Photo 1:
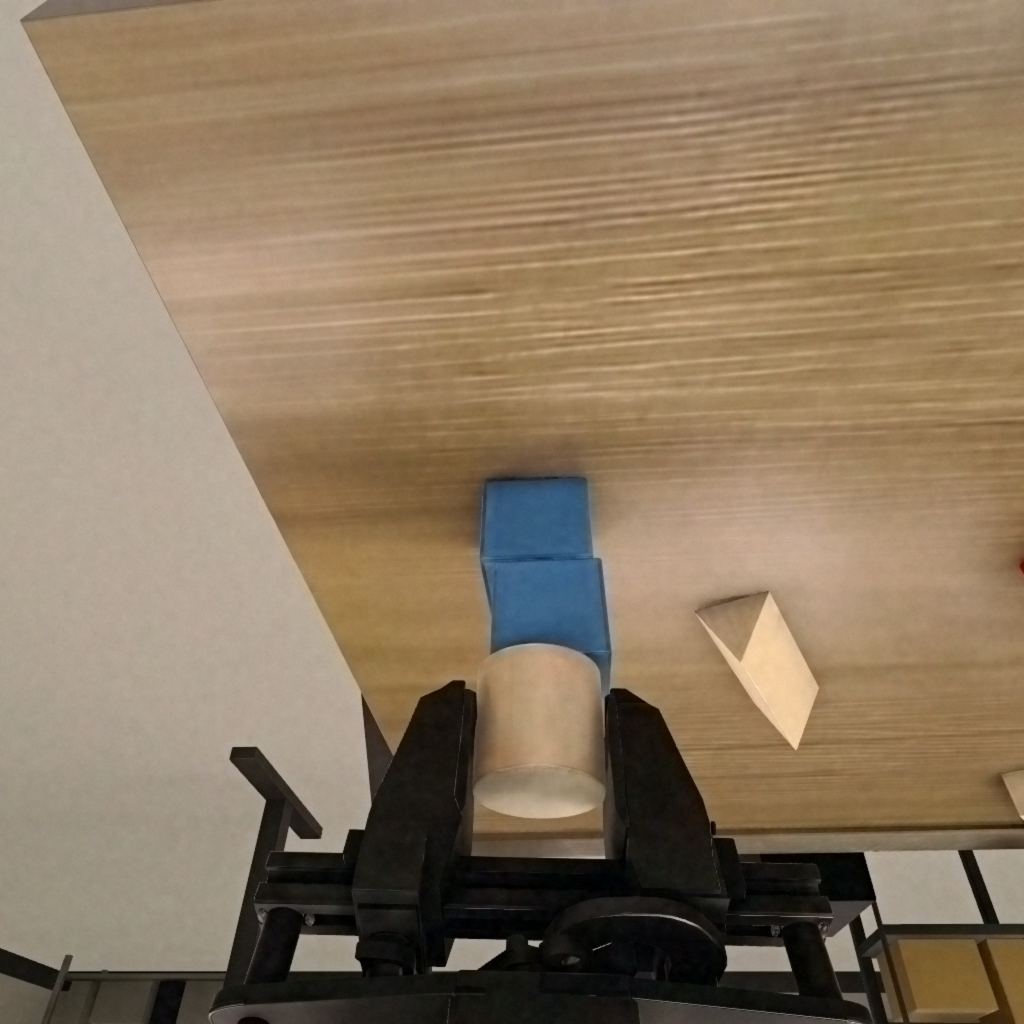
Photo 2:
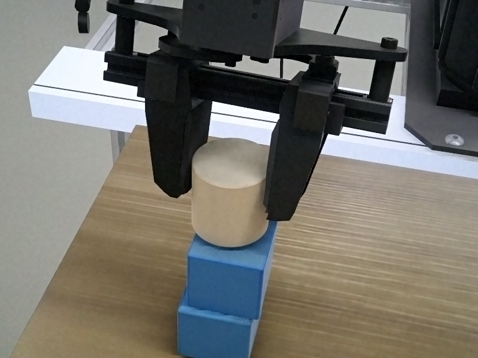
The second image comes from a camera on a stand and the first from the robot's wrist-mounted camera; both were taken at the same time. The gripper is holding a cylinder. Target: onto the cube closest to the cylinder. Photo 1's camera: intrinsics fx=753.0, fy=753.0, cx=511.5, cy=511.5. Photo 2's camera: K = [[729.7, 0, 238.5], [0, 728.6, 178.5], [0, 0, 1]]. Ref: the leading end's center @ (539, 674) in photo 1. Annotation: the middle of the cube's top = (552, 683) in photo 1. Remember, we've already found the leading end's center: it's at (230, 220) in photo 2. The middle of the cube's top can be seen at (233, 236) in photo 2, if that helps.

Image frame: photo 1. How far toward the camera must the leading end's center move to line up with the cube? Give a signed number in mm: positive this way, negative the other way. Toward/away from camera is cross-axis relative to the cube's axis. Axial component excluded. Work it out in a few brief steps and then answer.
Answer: Photo 1: leading end at (539, 674), cube at (552, 683)
Photo 2: leading end at (230, 220), cube at (233, 236)
Let g be the gap along the axis, d the offset away from photo 1's camera, and s the offset to the right in photo 1
s ≈ -3.2 mm
In photo 1 it looks -2.1 mm out along the axis: 0.88 g + 0.48 d = -2.1
In photo 2 it looks 5.8 mm out along the axis: 0.72 g - 0.68 d - 0.15 s = 5.8
Solving: g = 1.2 mm, d = -6.6 mm
Final answer: -6.6
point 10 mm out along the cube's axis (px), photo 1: (553, 721)
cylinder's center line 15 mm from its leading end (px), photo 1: (538, 733)
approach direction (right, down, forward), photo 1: [0.02, -0.75, 0.66]
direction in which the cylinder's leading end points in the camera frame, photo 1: [0.03, -0.75, 0.66]
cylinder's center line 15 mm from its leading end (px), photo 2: (231, 191)
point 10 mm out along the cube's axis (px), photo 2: (234, 216)
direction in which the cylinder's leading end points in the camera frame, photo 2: [-0.03, 0.77, 0.64]
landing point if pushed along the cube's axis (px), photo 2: (230, 223)
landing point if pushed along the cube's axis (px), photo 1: (538, 670)
